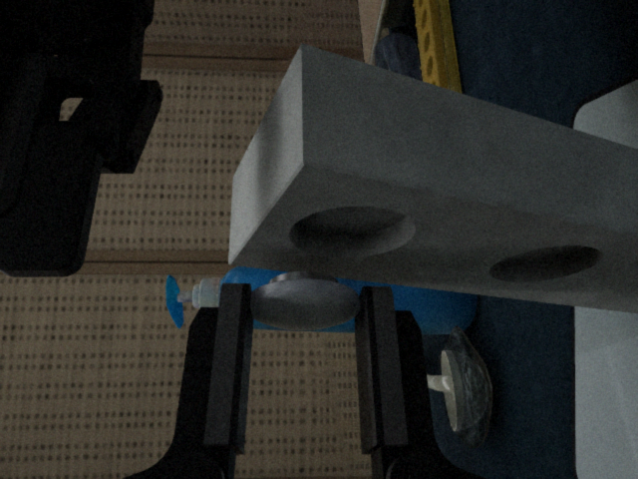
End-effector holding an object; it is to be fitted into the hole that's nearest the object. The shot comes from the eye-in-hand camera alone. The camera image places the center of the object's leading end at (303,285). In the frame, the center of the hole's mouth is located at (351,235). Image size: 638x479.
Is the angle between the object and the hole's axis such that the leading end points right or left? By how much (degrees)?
0°
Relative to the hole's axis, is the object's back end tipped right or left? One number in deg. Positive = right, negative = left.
0
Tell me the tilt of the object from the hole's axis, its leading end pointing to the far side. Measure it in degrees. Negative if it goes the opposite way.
4
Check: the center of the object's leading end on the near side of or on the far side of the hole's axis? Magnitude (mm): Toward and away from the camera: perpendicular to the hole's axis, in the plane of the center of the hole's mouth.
far side, 18 mm
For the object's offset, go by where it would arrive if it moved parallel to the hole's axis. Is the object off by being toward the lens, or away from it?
Away from the lens, 18 mm.
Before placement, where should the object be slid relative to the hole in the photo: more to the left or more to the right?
It should be slid more to the right.
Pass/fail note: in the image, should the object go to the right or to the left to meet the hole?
To the right
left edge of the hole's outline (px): (289,237)
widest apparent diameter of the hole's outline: 126 px
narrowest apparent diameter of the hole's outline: 51 px
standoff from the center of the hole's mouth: 7 mm
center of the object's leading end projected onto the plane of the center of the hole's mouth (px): (303,262)
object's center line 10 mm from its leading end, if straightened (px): (304,321)
